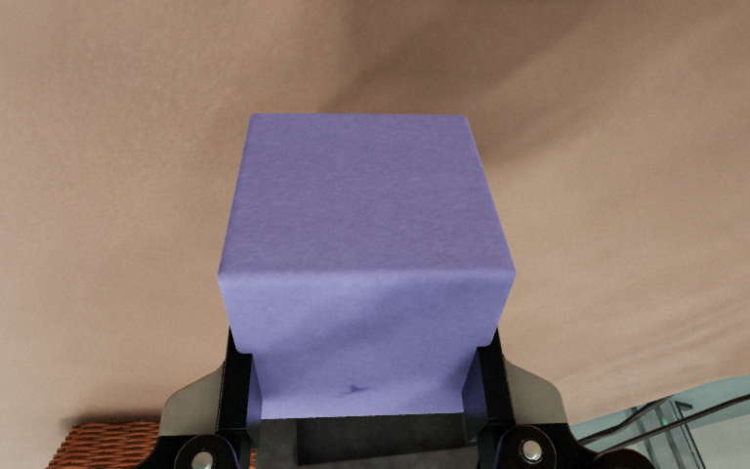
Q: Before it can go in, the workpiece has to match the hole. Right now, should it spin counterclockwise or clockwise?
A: counterclockwise

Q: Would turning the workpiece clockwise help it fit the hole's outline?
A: No.

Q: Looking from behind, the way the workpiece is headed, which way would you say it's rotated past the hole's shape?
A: Clockwise.

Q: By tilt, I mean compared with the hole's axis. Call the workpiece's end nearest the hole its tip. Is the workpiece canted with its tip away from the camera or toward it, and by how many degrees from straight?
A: Tip toward the camera, 10°

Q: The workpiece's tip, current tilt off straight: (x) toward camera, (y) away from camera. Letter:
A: x

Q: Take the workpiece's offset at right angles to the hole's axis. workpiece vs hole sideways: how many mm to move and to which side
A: 7.3 mm, right

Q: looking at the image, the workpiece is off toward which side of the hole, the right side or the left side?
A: the left side

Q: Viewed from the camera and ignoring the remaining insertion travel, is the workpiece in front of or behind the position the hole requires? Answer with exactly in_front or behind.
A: behind

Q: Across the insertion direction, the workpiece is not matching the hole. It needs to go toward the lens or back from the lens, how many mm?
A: Toward the lens, 2.8 mm.

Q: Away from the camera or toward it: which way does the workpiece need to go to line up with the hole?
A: toward
